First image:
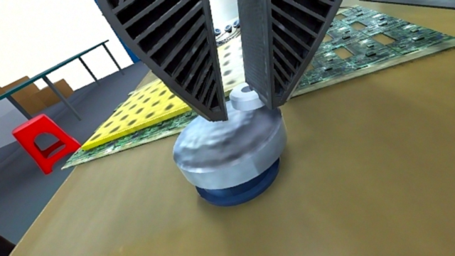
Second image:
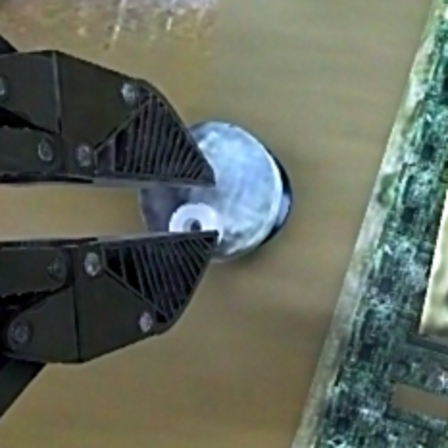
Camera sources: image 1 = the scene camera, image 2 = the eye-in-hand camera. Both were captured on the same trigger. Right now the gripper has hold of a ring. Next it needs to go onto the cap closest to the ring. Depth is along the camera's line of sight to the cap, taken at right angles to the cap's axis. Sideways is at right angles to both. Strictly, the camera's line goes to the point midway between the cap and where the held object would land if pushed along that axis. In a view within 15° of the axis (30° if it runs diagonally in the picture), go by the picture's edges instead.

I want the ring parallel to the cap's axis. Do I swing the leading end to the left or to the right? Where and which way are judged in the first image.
right
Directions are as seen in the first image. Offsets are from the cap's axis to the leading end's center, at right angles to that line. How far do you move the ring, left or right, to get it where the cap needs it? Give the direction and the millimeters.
14.4 mm left
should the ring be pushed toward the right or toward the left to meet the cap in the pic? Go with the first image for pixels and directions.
toward the left
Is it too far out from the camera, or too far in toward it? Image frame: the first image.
Too far out from the camera, 2.0 mm.
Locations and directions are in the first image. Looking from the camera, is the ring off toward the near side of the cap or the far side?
Far side
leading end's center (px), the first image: (251, 100)
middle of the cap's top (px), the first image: (223, 127)
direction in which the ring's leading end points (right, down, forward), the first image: [0.27, 0.81, 0.52]
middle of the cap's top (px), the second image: (204, 188)
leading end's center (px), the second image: (199, 228)
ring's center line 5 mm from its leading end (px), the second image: (192, 227)
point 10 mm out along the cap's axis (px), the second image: (191, 179)
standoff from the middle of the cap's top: 5.1 mm
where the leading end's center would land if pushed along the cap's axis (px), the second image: (205, 232)
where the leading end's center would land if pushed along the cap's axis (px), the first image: (255, 110)
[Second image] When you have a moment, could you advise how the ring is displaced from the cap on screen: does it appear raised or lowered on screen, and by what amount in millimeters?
Lowered, 12.0 mm
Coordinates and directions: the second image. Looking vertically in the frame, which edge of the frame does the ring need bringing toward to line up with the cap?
The top edge
